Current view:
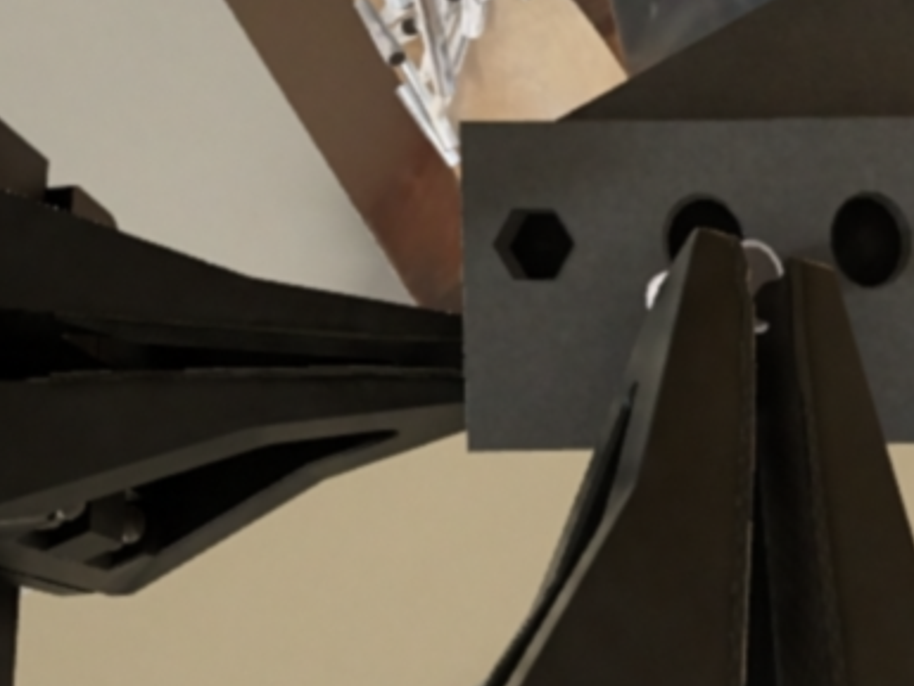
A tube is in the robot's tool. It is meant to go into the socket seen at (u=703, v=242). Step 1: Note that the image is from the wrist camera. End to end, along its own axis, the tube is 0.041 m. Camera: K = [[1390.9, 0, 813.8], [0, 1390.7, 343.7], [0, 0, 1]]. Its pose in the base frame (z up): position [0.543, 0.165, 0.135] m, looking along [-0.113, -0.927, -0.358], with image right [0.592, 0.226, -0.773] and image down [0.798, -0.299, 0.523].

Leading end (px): [665, 299]

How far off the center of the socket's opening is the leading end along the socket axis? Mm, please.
Hard to tell from nearly end-on: about 5 to 24 mm. A side view would settle it.
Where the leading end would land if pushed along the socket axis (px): [669, 299]
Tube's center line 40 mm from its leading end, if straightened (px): [638, 304]

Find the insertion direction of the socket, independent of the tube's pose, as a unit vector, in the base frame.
[-0.17, -0.92, -0.34]

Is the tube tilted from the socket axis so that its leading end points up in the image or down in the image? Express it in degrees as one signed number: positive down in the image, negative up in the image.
+2

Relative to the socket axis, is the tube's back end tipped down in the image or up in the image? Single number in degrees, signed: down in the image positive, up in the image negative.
-2

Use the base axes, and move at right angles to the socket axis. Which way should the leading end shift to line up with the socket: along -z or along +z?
-z

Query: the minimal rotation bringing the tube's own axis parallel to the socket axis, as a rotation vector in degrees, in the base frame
[13, -5, 6]

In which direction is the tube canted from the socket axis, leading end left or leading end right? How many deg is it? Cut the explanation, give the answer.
Left, 15°

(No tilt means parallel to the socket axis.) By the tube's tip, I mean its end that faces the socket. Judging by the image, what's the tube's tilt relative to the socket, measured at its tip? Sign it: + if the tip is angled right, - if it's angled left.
-15°

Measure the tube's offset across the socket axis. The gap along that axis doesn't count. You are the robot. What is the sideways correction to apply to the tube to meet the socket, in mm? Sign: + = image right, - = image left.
+4.3 mm

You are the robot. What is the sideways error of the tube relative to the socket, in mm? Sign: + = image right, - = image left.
-4.3 mm

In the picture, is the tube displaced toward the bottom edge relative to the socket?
Yes

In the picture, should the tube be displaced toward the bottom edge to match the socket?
No
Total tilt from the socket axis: 15°
